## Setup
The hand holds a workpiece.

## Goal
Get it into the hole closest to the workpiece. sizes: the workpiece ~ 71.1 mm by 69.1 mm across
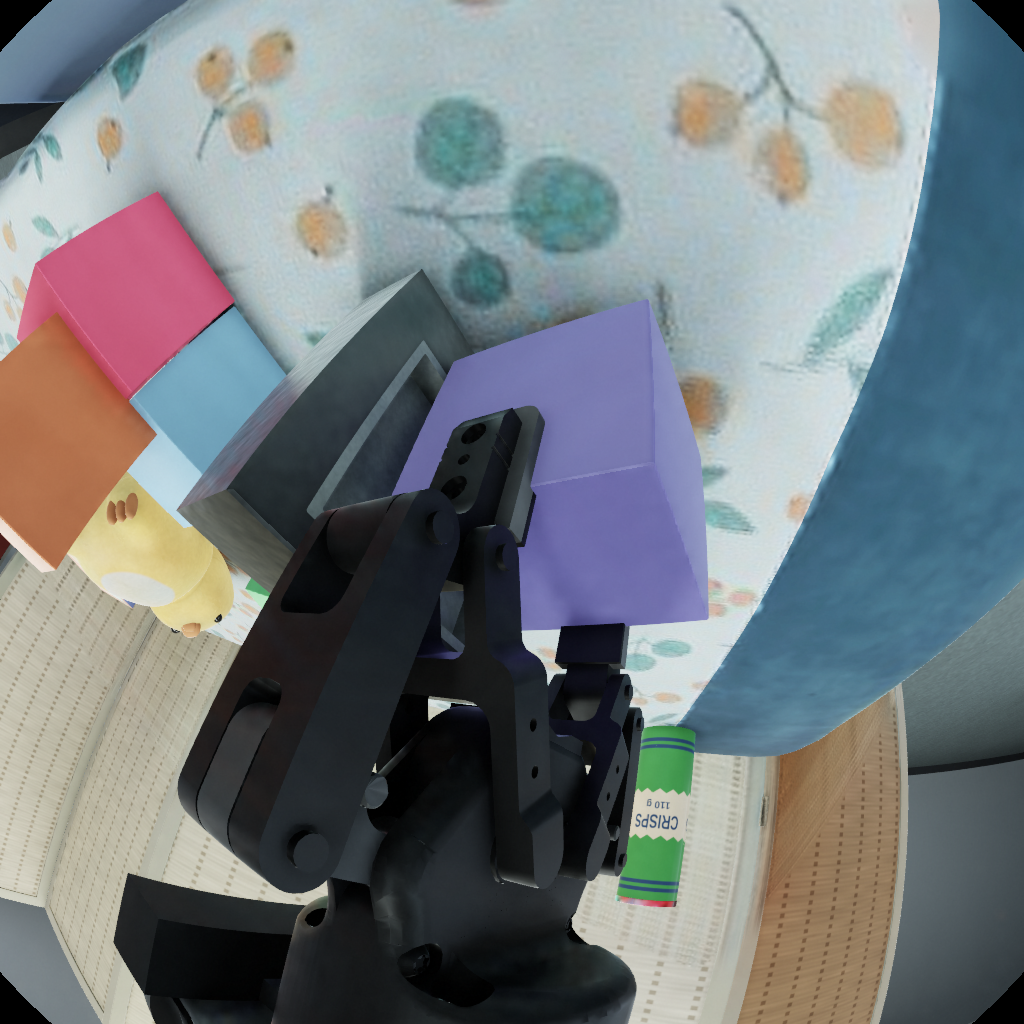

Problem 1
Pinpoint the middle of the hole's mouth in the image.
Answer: [446, 501]

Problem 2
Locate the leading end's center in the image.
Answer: [480, 497]

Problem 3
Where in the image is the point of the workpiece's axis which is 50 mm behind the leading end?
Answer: [618, 471]

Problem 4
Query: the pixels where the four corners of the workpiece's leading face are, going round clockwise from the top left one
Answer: [453, 361], [539, 486], [508, 631], [381, 515]

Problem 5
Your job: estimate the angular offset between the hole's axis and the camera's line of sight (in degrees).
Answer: 53°

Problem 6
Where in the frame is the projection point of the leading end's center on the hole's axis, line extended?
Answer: [451, 500]

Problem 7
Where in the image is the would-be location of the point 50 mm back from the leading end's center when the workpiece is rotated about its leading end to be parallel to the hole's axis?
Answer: [618, 473]

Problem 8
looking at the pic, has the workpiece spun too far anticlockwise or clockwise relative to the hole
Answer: anticlockwise

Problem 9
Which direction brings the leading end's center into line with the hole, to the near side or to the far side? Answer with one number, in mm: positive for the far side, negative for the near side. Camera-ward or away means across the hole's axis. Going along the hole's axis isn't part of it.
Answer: -17.0

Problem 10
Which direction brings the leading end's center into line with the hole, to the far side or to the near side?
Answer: near side

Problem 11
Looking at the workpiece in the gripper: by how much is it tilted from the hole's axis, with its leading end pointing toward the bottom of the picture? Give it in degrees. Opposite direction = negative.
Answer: 1
